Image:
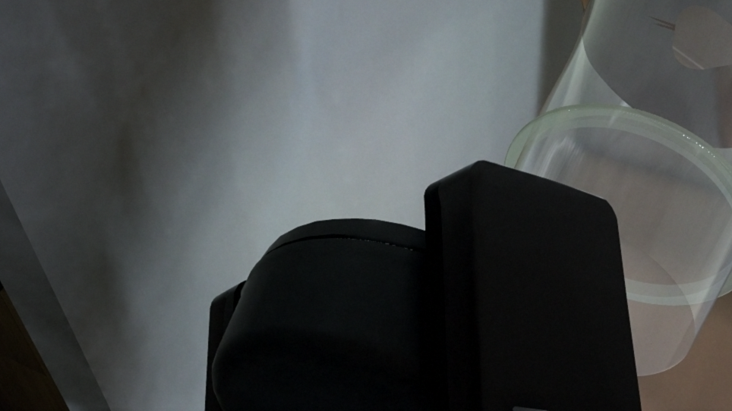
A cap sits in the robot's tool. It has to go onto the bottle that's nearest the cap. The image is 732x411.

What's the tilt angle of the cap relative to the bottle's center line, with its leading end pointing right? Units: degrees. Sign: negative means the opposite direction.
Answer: -9

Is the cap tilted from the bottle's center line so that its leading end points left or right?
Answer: left

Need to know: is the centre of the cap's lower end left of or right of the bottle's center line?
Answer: left

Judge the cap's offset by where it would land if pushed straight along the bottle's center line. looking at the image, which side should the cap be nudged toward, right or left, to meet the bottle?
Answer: right

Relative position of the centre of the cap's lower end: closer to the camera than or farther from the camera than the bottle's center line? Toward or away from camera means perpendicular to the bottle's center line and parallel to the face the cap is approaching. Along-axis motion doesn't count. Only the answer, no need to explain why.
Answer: closer
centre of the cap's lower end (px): (414, 325)
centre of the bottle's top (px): (579, 303)
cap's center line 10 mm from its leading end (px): (386, 398)
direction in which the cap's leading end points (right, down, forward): [0.30, -0.70, 0.65]
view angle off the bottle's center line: 55°
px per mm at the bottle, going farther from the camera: 4.4
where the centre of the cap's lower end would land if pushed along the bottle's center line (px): (480, 218)
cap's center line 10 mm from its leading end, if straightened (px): (373, 392)
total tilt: 9°
